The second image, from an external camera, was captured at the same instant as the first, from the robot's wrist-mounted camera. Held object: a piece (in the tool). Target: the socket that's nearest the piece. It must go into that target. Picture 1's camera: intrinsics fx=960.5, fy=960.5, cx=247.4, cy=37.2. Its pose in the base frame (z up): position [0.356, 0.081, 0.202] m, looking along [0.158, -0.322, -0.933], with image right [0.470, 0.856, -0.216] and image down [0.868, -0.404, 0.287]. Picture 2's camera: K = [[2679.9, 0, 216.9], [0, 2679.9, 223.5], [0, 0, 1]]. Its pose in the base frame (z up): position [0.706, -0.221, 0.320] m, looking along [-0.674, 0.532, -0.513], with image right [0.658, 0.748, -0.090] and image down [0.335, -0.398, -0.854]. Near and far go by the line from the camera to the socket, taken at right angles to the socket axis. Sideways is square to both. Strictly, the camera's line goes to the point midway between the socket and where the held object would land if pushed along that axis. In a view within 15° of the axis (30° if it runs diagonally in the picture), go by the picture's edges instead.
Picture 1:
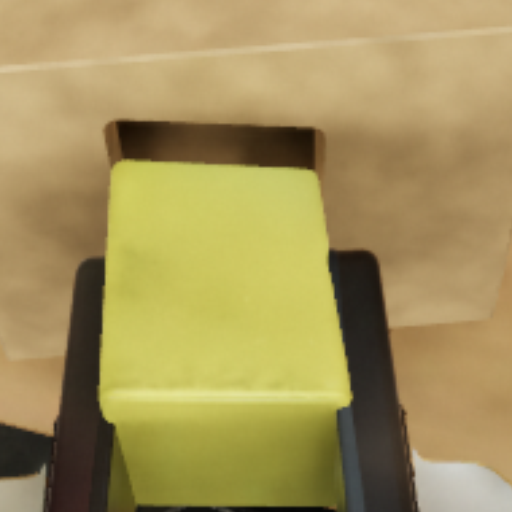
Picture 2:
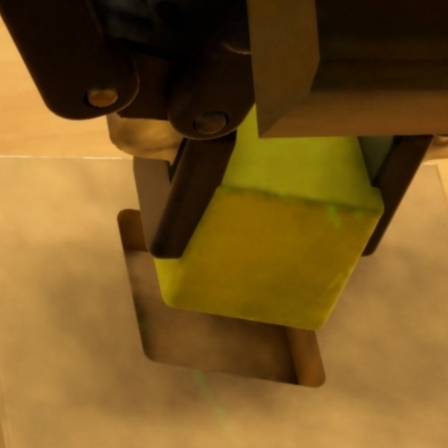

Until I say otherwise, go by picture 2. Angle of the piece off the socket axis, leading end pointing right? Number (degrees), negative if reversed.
+1
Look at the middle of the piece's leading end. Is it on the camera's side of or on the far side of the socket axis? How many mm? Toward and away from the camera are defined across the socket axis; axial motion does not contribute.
Far side, 2.8 mm
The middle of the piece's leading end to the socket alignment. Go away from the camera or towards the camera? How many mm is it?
Towards, 2.8 mm
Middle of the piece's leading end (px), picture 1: [221, 226]
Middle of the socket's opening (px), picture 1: [221, 194]
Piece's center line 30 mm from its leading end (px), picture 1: [230, 426]
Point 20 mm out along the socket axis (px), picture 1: [228, 308]
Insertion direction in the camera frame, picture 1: [-0.07, -0.68, 0.73]
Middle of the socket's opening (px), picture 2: [220, 297]
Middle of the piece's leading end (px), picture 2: [229, 252]
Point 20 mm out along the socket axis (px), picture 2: [253, 230]
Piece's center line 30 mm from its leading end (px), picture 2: [277, 145]
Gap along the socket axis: 8.6 mm
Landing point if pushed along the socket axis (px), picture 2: [215, 280]
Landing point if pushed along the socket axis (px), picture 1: [218, 180]
